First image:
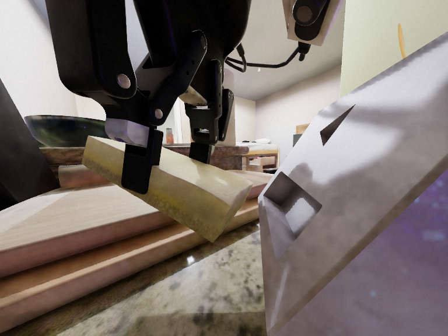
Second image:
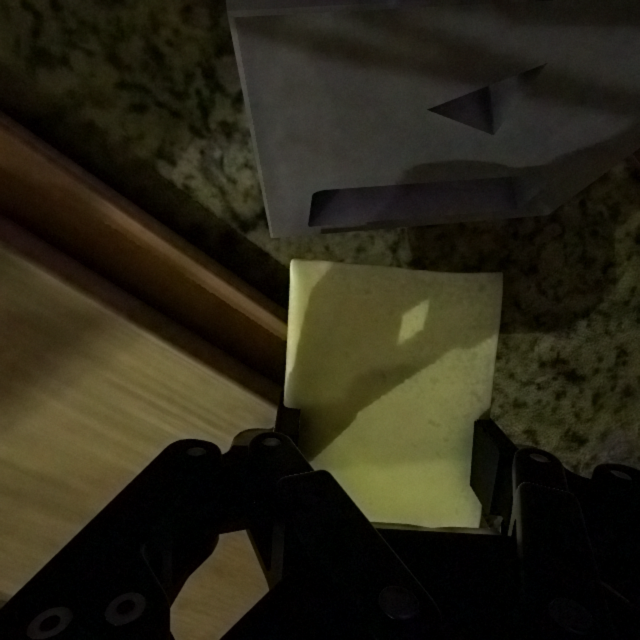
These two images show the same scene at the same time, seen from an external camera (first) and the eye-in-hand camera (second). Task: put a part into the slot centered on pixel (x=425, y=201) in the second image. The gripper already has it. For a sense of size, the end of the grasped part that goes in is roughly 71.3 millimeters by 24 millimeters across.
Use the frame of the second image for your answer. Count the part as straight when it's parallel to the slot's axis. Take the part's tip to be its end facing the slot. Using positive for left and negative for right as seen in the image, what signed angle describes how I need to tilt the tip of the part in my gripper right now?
12°
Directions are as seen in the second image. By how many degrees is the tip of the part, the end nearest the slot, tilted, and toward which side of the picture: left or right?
12° to the right
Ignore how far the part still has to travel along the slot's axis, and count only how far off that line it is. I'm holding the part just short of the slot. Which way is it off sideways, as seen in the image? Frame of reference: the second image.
Left.
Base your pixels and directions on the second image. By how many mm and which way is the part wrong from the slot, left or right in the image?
14 mm left
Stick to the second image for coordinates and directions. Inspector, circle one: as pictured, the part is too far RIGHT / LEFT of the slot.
Left
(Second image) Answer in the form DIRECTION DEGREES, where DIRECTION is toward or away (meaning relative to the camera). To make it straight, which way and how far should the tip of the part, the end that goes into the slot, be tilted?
away 10
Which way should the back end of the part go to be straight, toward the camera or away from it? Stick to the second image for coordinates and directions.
Toward the camera, by 10°.
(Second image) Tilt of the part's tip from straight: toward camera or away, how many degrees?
Toward, 10°
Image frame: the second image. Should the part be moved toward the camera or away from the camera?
toward the camera
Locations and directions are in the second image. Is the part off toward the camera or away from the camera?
away from the camera
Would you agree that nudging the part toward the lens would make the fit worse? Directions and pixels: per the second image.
No
